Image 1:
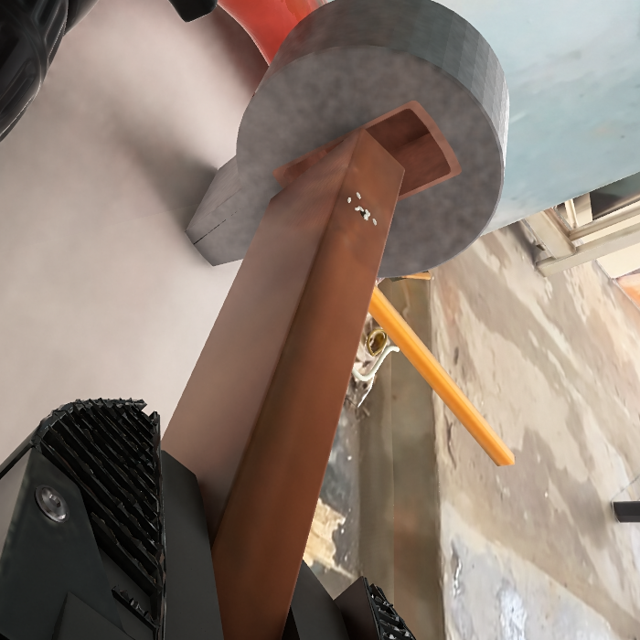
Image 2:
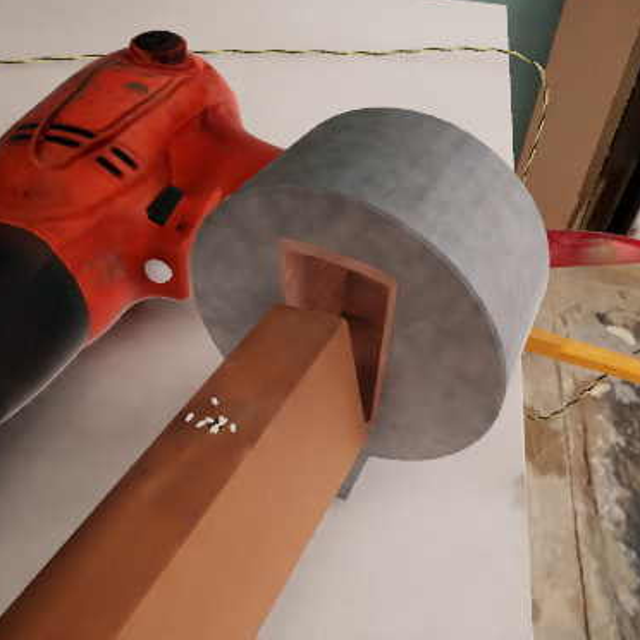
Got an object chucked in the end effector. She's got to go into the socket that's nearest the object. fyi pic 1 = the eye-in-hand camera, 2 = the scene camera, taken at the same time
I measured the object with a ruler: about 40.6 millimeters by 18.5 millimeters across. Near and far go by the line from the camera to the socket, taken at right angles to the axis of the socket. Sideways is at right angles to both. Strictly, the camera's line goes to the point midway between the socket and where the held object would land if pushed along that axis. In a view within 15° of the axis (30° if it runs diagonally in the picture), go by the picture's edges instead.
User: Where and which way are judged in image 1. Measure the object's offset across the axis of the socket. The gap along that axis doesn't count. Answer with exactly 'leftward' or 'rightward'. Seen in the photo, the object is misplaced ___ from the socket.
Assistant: leftward
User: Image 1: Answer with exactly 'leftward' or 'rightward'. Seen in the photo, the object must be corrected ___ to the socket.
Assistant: rightward
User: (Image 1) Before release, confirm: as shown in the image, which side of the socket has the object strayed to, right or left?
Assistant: Left
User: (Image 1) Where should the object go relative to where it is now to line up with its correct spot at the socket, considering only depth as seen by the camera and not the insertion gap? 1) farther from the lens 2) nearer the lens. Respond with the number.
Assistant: 2
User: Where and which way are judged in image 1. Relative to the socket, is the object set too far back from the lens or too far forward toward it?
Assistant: Too far back from the lens, 7 mm.
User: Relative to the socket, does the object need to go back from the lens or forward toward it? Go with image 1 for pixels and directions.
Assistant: Forward toward the lens, 7 mm.
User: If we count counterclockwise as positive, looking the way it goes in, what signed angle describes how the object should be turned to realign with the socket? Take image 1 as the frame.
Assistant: -11.8°
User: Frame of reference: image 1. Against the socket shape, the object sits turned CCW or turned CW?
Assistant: CCW
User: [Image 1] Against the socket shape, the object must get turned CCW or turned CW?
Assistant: CW
